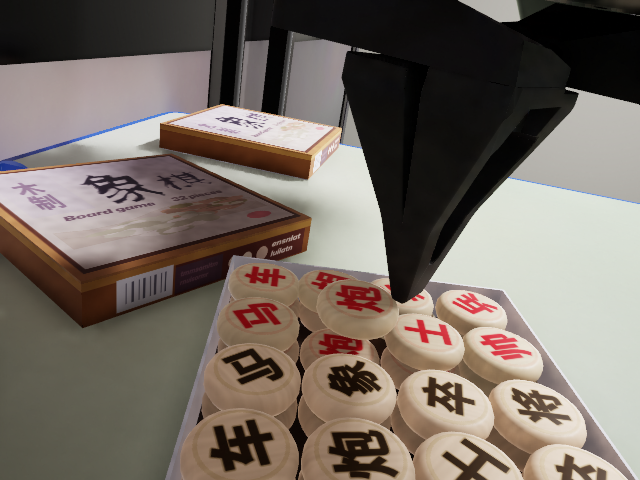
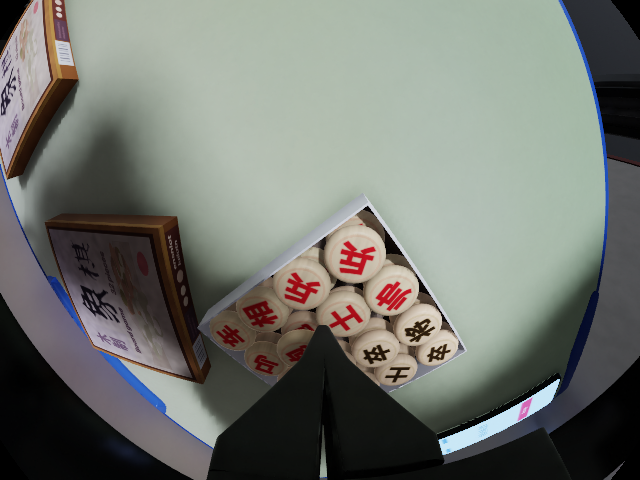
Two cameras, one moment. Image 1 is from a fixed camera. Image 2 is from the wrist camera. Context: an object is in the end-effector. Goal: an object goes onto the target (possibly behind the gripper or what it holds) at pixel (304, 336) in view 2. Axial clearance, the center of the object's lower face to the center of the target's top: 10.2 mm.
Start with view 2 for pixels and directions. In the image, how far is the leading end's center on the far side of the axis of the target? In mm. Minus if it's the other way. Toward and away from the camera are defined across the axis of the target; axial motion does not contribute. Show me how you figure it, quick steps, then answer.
View 2: leading end at (304, 344), target at (304, 336)
View 1: leading end at (355, 318), target at (341, 347)
Let g be the gap along the axis, d the offset away from view 2's camera, and s the offset to the right in view 2
s ≈ 0.4 mm
In view 2 it looks 4.3 mm out along the axis: 0.7 g + 0.72 d = 4.3
In view 1 it looks 10.1 mm out along the axis: 0.83 g - 0.46 d - 0.33 s = 10.1
Solving: g = 10.2 mm, d = -3.9 mm
=> -3.9

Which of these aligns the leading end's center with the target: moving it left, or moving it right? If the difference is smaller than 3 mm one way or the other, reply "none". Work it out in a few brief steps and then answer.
Leading end at (304, 344), target at (304, 336)
Gap along the axis ≈ 10.2 mm
Pushed straight on, it lands at (305, 331)
Its miss has a component of 0.7 px right
Scale that way ≈ 1.85 px/mm
Offset = 0.7 / 1.85 = 0.4 mm
=> none

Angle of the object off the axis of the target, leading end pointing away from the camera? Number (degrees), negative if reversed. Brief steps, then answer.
Leading end at (304, 344)
10 mm back along its center line: (302, 359)
If it were straight, that would be at (302, 358)
The difference has a component of 0.9 px away from the camera
At about 1.32 px/mm, that's 0.9 / 1.32 = 0.7 mm
Its rear end leans asin(0.7 / 10) = 4° that way, so its leading end points toward the camera
=> -4

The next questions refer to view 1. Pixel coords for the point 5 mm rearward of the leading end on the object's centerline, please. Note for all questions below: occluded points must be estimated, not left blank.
(358, 305)

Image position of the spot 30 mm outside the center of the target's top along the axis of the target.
(357, 267)

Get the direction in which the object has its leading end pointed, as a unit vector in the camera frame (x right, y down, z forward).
[-0.12, 0.88, 0.46]

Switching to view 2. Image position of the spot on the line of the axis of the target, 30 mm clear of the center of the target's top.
(299, 379)

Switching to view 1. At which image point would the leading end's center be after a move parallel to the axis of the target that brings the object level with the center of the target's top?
(350, 343)

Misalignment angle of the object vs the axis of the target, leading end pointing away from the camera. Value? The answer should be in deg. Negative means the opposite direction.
4

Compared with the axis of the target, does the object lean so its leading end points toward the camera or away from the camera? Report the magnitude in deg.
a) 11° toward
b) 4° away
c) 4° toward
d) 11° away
b
